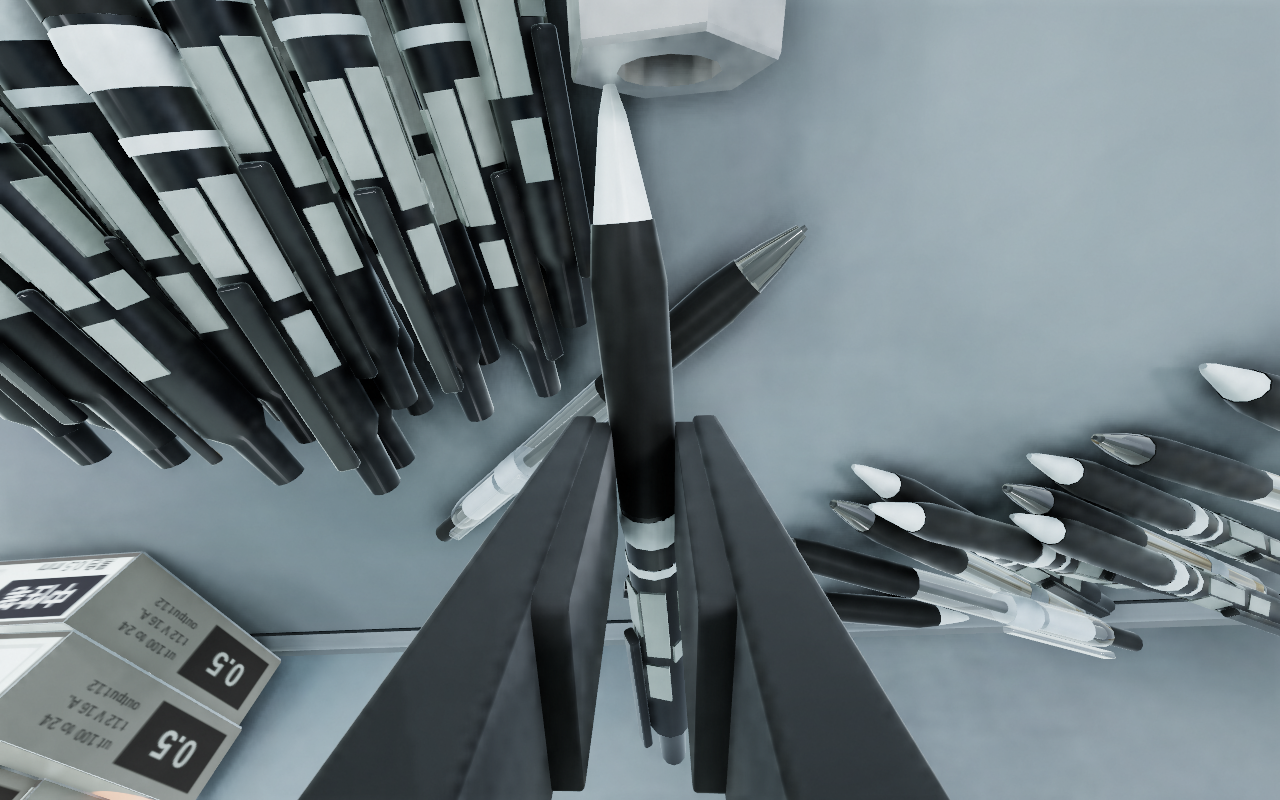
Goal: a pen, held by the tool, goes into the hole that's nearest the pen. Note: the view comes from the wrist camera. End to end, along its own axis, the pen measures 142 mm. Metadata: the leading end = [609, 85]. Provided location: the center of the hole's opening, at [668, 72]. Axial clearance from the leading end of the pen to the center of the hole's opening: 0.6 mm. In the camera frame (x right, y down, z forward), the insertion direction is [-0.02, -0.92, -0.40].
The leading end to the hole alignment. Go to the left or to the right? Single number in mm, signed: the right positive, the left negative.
6.9
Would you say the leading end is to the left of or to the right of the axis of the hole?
Left
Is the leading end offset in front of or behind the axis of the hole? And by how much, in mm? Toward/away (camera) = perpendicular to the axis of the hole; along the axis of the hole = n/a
Behind, 2.2 mm
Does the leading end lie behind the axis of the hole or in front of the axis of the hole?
Behind
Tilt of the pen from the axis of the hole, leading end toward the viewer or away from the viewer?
Toward
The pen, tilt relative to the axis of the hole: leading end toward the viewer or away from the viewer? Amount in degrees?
Toward, 1.7°
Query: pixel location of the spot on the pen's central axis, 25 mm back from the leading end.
[629, 296]
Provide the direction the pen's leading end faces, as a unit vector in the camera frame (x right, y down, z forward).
[-0.09, -0.90, -0.42]
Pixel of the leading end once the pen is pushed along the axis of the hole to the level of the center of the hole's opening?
[609, 78]
